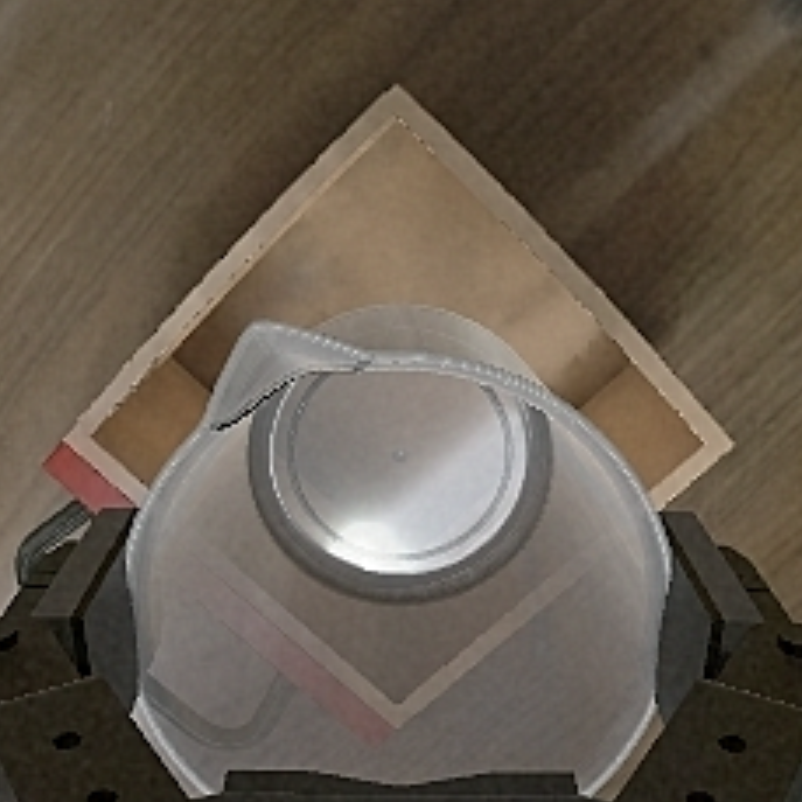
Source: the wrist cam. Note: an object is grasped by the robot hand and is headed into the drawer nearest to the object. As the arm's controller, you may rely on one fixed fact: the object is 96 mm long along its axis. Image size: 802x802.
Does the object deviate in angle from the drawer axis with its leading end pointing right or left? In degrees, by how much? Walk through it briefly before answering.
Leading end at (400, 453)
50 mm back along its center line: (399, 526)
If it were straight, that would be at (395, 542)
The difference has a component of 2.4 px right
At about 5.78 px/mm, that's 2.4 / 5.78 = 0.4 mm
Its back end leans asin(0.4 / 50) = 0° that way
So: 0 degrees

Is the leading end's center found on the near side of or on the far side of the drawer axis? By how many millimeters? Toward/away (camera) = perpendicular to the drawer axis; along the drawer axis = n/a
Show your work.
Leading end at (400, 453), drawer at (395, 434)
Gap along the axis ≈ 11.1 mm
Pushed straight in, it lands at (400, 439)
Its miss has a component of 4.6 px to the far side
Scale that way ≈ 4.18 px/mm
Offset = 4.6 / 4.18 = 1.1 mm
So: far side, 1.1 mm

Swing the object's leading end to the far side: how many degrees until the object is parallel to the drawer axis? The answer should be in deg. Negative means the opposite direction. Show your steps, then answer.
If it were straight, the object would be seen about 18° from end-on
It's seen about 15° from end-on
Its back end leans 18 - 15 = 3° to the near side, so its leading end points to the far side
So: -3
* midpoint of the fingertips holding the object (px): (397, 563)
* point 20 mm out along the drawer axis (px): (394, 461)
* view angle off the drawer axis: 17 degrees
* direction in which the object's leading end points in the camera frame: [0.02, -0.42, 0.91]
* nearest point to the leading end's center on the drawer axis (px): (394, 448)
